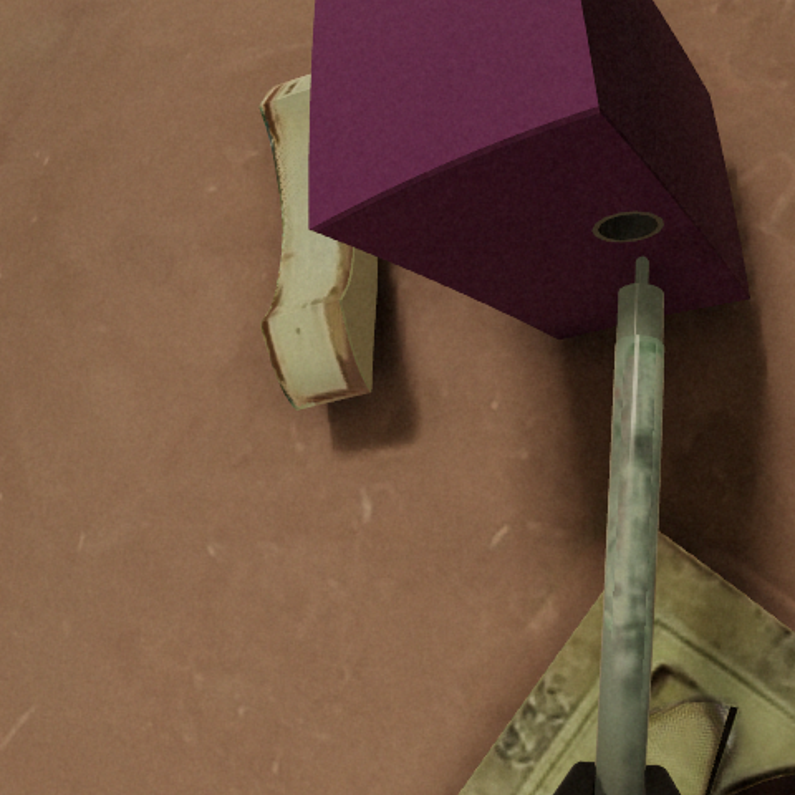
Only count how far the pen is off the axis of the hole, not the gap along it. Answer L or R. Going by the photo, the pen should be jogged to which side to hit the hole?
L

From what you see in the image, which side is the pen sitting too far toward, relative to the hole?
The right

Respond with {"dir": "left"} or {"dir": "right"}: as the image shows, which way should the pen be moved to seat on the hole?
{"dir": "left"}

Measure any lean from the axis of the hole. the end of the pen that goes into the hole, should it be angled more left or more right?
left

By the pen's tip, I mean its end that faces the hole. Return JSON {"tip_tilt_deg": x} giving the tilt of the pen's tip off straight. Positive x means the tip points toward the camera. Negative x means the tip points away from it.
{"tip_tilt_deg": -8}

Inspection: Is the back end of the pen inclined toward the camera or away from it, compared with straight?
The back end is inclined 8° toward the camera.
